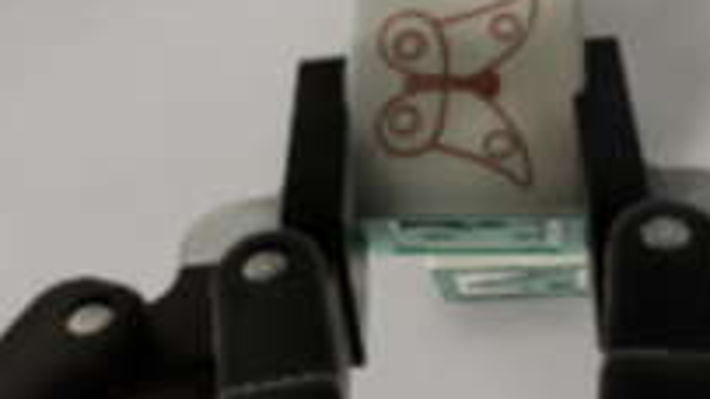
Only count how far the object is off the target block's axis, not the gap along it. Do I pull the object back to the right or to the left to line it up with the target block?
right
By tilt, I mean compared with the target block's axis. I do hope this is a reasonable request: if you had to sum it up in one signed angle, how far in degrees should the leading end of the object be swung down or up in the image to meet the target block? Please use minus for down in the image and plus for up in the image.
-2°
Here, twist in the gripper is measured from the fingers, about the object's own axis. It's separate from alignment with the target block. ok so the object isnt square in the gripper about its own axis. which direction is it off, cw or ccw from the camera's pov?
cw
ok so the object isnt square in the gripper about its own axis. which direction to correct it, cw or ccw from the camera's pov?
ccw
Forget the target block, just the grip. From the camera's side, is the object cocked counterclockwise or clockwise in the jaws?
clockwise
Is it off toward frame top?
No
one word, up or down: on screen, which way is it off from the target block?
down
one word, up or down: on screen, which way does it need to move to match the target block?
up
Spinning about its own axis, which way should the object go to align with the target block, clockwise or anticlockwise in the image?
It should go anticlockwise.
